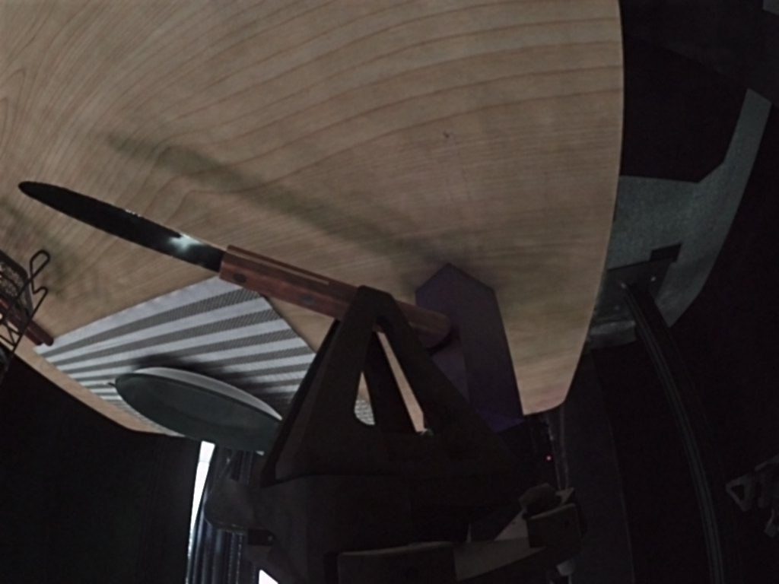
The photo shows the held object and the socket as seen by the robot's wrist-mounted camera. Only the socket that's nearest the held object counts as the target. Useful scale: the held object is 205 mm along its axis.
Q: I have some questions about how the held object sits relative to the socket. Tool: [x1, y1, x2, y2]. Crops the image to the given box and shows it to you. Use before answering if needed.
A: [390, 280, 490, 380]
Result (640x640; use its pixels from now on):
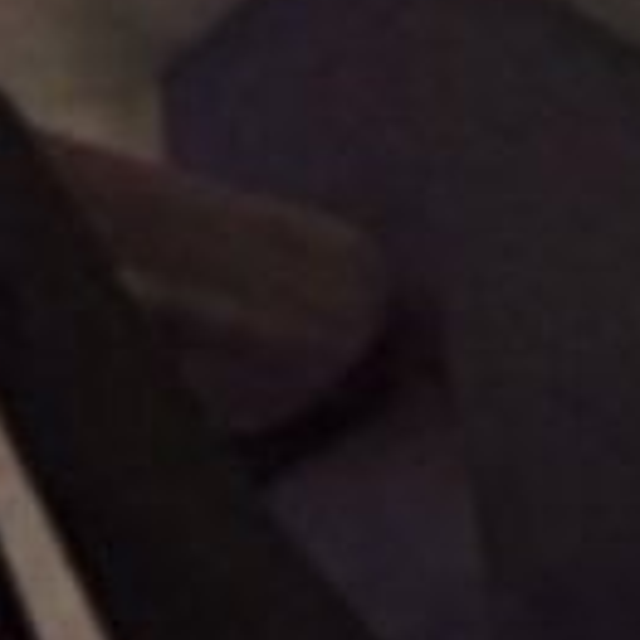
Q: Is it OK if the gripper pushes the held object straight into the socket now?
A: No. Swing the held object's rear end 5 deg toward the top of the picture and 4 deg nearer to the camera, pivoting on its leading end. Move the held object 4 mm toward the bottom of the picture and 3 mm further from the camera. Then push it straight in.
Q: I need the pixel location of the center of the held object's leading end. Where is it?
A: (336, 342)
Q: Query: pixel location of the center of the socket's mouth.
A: (305, 391)
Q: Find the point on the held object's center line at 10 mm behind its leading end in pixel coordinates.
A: (220, 306)
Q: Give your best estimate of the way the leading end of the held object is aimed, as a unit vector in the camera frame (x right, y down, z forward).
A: [0.87, 0.31, 0.39]
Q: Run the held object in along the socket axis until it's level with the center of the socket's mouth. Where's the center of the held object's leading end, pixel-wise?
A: (353, 350)
